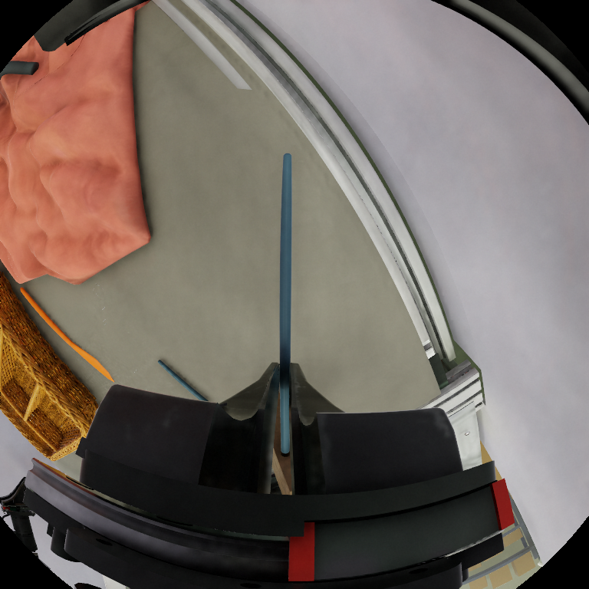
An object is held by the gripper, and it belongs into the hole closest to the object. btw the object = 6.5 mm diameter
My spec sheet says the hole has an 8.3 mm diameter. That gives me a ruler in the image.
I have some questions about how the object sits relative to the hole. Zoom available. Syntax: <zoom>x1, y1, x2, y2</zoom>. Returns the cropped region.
<zoom>230, 400, 330, 500</zoom>
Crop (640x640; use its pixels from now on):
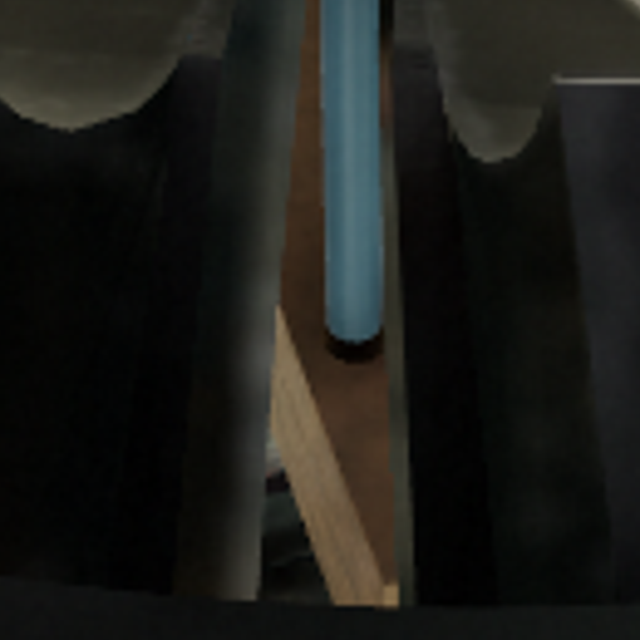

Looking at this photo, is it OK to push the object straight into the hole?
Yes. It's lined up and straight, so push it straight in.
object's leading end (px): (354, 324)
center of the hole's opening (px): (355, 336)
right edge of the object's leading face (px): (381, 324)
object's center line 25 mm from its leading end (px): (353, 203)
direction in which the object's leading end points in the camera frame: [-0.02, 0.94, 0.35]
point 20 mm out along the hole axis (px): (356, 247)
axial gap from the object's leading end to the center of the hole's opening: 0.0028 m
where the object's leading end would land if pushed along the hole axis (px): (354, 336)
